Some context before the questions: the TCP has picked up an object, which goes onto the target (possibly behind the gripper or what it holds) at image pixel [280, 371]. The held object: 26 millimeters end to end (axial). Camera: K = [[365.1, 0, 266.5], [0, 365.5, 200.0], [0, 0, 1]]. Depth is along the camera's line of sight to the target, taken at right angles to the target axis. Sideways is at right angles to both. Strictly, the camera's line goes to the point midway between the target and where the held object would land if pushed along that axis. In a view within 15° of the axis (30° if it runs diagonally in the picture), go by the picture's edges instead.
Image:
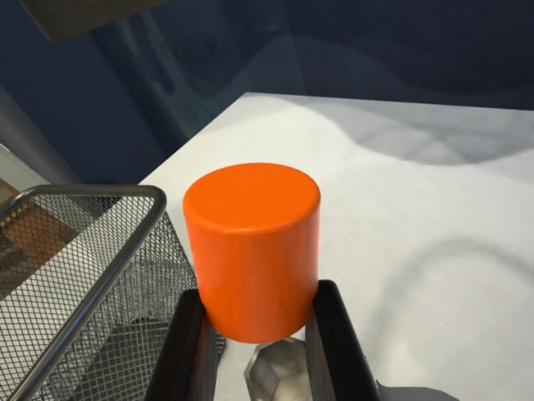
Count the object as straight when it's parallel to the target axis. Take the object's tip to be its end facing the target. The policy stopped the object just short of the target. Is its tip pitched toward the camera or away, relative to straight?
Its tip is pitched toward the camera.

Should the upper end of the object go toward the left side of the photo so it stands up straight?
Yes

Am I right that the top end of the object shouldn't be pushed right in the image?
Yes

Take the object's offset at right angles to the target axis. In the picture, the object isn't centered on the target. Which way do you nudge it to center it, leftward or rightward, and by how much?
Leftward, 5 mm

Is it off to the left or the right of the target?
right

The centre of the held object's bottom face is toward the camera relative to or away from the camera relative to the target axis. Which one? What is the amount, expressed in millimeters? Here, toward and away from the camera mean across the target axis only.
4 mm away

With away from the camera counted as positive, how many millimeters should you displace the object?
-4 mm

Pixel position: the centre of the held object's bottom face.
(260, 298)

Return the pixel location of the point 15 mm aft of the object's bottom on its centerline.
(255, 241)

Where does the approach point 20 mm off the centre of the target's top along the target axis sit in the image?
(255, 332)

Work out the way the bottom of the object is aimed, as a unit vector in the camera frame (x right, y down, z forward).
[0.05, 0.86, 0.51]

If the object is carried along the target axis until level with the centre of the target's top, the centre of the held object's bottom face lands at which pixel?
(288, 348)

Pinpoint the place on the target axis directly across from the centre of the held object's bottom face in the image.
(249, 323)

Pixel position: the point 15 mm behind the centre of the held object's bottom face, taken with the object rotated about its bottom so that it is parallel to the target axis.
(235, 254)
